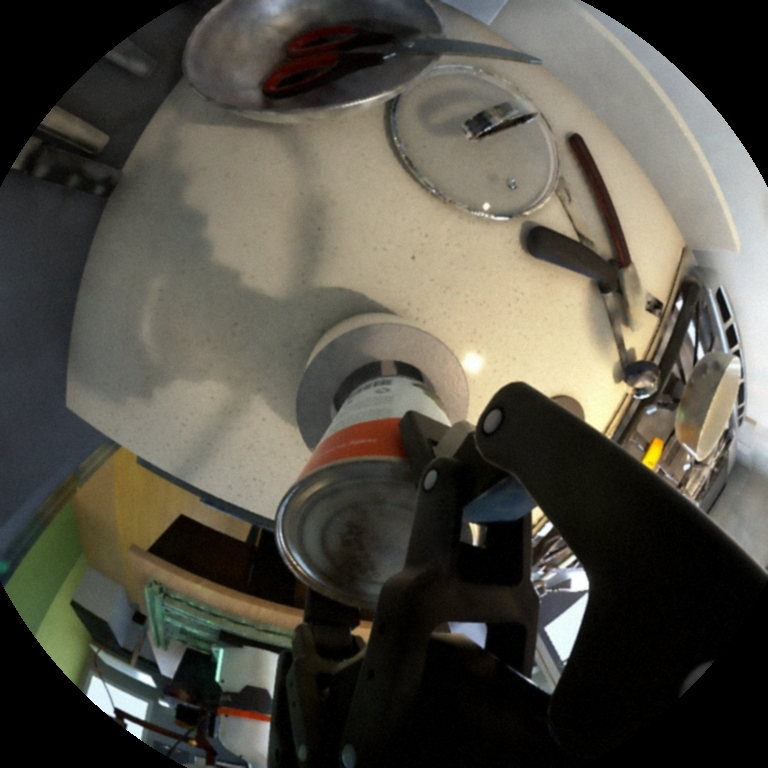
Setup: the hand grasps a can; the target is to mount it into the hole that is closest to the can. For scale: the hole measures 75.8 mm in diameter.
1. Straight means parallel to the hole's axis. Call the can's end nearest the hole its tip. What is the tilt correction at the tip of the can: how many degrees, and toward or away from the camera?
9° toward the camera
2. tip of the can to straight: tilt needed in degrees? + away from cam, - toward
-9°
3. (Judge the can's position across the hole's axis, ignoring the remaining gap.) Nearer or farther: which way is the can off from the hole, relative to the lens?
Farther
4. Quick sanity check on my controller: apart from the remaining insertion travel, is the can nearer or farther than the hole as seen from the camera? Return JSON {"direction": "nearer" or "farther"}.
{"direction": "farther"}
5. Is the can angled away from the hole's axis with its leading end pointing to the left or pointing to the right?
Right
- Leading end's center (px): x=393, y=429
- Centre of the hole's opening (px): x=386, y=412
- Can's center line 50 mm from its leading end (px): x=389, y=466
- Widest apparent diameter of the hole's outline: 108 px
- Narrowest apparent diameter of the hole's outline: 97 px
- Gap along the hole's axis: 12.5 mm
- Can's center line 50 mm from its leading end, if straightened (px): x=409, y=474
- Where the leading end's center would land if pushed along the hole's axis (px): x=390, y=421
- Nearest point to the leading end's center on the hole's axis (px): x=388, y=420
